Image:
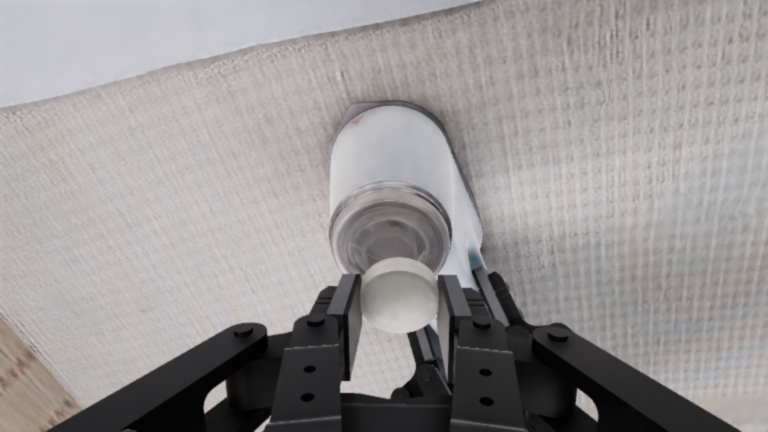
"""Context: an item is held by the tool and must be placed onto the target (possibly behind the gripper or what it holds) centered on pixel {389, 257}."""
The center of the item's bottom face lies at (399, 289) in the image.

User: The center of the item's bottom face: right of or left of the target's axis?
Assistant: Right
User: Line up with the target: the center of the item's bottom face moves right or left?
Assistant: Left
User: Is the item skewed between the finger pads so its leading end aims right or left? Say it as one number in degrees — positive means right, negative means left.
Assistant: 0
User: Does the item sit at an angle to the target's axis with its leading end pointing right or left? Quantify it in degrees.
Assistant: 0°
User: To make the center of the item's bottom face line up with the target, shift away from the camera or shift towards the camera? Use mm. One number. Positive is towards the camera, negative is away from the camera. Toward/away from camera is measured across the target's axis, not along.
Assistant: 2
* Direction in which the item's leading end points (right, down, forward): [0.03, -0.48, 0.88]
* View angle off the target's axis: 35°
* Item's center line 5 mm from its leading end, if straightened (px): (399, 298)
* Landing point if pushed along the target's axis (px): (399, 262)
